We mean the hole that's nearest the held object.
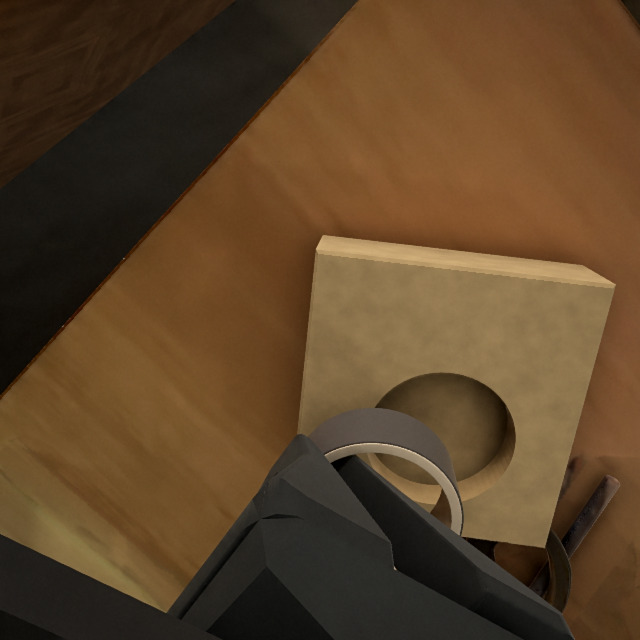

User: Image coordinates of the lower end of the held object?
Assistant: [373, 478]

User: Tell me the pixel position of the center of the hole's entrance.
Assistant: [439, 441]

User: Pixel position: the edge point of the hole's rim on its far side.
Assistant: [446, 504]

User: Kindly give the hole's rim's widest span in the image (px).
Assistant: 150 px

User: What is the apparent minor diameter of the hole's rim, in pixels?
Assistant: 131 px

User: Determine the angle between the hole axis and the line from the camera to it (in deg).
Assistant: 30°

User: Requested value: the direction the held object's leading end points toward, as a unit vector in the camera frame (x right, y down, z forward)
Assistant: [0.09, -0.32, 0.94]

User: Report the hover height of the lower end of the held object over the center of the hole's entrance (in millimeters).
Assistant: 17.4 mm

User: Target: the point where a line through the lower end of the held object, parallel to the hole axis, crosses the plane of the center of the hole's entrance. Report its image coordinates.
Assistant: [373, 446]

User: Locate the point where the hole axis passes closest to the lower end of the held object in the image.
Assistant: [446, 472]

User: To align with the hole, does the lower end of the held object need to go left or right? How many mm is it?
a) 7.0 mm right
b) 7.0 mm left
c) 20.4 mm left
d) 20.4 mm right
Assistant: d

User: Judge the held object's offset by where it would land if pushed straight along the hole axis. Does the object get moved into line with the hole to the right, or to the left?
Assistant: right

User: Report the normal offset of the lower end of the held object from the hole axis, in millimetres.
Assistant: 20.4 mm
